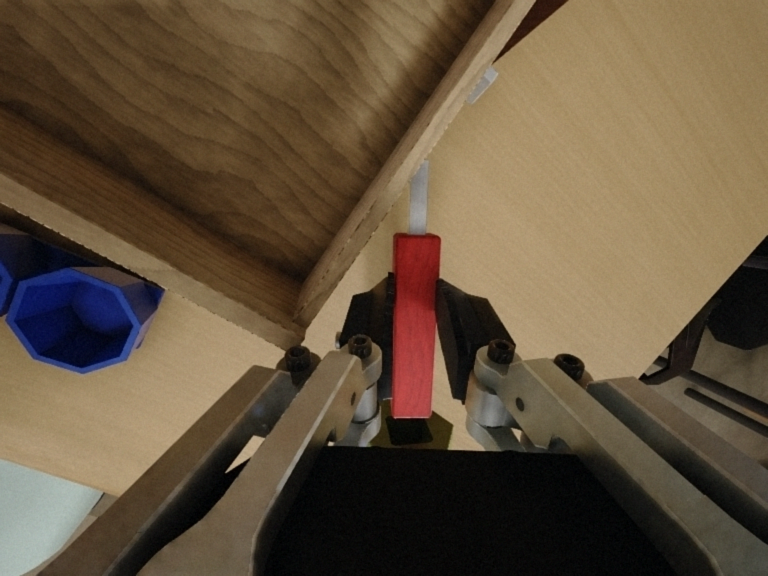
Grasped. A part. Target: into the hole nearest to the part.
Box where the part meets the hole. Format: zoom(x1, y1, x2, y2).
zoom(290, 300, 490, 500)
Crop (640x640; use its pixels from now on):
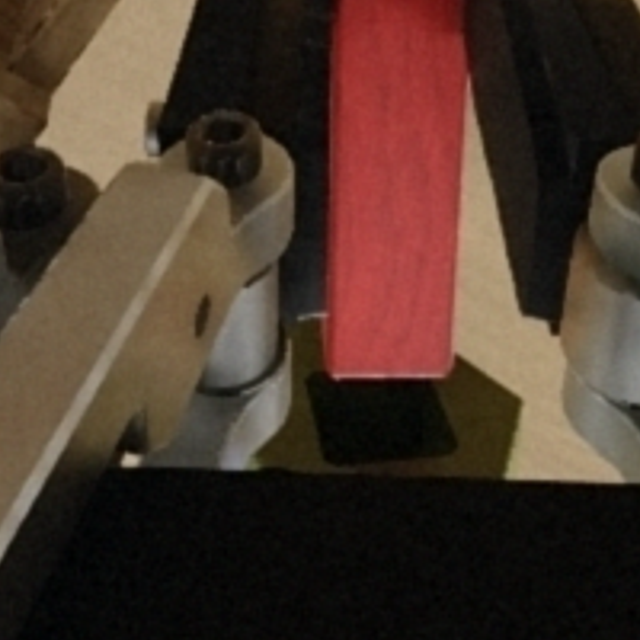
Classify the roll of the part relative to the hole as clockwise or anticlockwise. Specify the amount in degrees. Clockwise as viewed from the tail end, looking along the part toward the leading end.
6 deg clockwise
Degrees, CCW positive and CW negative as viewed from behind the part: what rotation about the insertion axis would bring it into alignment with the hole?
6°
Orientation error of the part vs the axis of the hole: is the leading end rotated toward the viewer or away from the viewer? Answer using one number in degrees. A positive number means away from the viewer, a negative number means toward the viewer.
-1
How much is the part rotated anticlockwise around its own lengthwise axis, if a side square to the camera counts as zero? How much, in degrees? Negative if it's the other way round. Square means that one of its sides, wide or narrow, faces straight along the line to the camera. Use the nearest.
9
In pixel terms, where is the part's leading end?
[382, 343]
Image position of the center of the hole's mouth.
[378, 411]
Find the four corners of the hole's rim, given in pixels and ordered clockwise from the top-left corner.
[303, 372], [423, 362], [462, 454], [325, 468]
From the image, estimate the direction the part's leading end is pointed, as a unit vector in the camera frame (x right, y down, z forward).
[-0.01, 0.97, 0.25]
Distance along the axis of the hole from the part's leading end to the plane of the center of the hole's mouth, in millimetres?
12.1 mm
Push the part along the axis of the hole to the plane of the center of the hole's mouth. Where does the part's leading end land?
[378, 411]
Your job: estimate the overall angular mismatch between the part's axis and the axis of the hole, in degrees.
1
